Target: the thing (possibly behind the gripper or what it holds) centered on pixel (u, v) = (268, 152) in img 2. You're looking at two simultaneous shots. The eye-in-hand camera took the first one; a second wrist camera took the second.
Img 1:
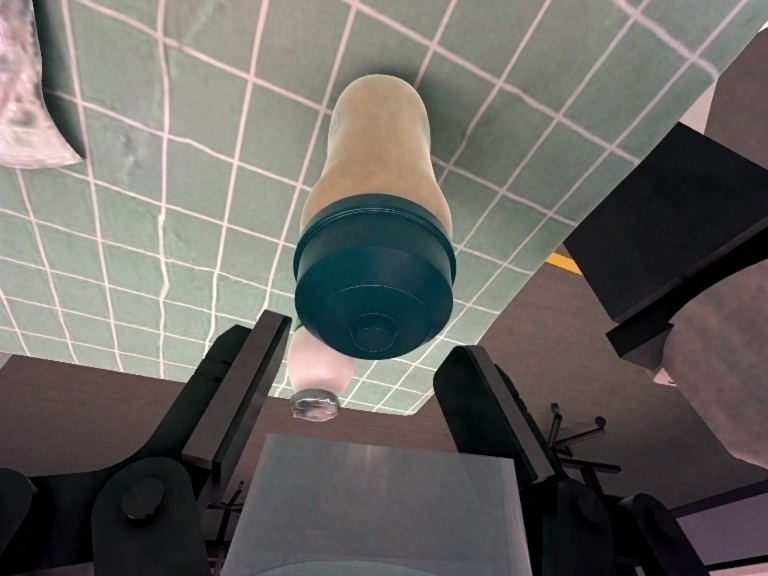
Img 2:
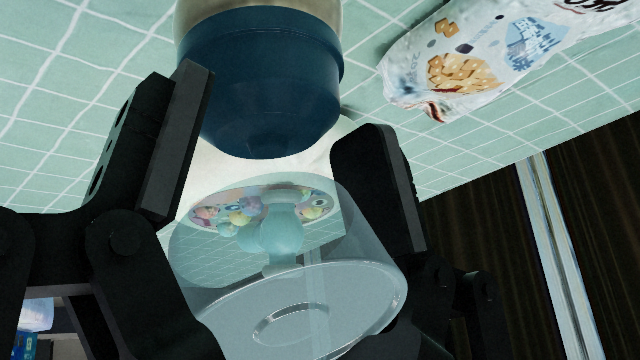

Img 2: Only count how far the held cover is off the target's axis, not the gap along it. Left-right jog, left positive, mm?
-2.5 mm
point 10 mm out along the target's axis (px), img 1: (373, 375)
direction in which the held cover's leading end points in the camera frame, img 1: [0.09, -0.90, 0.42]
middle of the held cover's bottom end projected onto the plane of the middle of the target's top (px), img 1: (386, 346)
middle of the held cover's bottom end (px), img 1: (388, 446)
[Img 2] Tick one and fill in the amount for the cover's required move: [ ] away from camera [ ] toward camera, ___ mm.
Away from camera, 3.3 mm
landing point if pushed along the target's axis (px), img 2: (259, 148)
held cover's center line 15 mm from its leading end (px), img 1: (381, 535)
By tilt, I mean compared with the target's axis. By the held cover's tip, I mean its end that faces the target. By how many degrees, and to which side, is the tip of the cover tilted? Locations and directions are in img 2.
11° to the left
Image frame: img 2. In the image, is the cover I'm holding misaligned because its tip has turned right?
No
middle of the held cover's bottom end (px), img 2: (265, 236)
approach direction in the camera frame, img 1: [-0.01, -0.69, 0.72]
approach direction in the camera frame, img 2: [-0.11, -0.93, 0.36]
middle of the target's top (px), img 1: (373, 340)
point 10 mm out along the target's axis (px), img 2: (271, 186)
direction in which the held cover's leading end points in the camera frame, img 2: [-0.31, -0.73, 0.61]
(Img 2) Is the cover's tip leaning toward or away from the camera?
It's leaning away from the camera.
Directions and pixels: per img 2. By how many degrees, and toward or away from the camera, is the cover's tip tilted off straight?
19 degrees, away from the camera.
